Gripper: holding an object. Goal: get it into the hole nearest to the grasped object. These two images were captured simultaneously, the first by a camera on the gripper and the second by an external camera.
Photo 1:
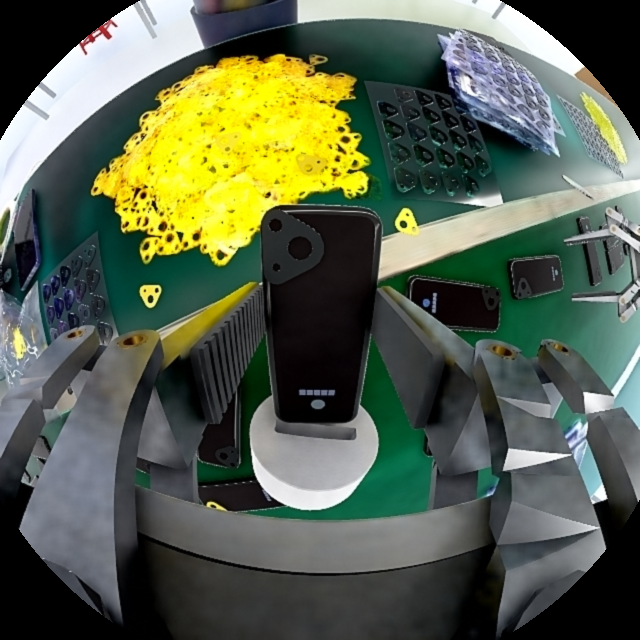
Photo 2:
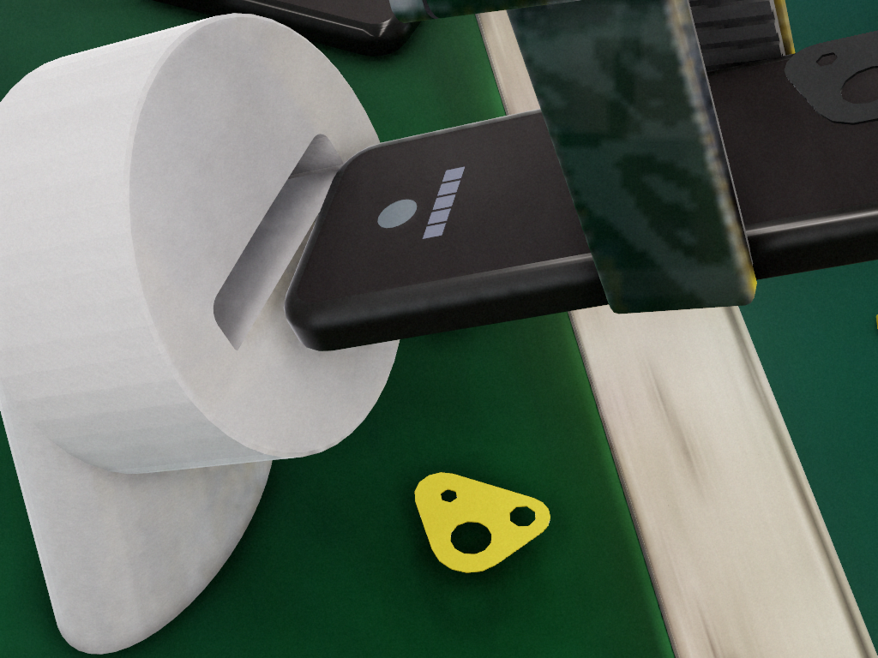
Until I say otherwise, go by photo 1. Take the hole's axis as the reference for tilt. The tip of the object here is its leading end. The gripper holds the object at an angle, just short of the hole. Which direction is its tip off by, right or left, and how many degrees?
Right, 8 degrees

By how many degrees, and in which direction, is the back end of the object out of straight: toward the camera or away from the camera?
3°, away from the camera

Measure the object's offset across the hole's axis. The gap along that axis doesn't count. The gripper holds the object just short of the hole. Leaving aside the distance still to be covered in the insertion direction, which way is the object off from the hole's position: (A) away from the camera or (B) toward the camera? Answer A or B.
A

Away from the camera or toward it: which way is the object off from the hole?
away

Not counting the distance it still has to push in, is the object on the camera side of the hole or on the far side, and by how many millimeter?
On the far side, 5 mm.

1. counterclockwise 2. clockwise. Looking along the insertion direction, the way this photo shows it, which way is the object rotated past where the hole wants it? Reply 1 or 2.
1

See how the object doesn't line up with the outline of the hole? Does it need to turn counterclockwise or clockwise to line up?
clockwise

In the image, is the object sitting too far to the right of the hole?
No

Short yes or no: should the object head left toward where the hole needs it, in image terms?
No
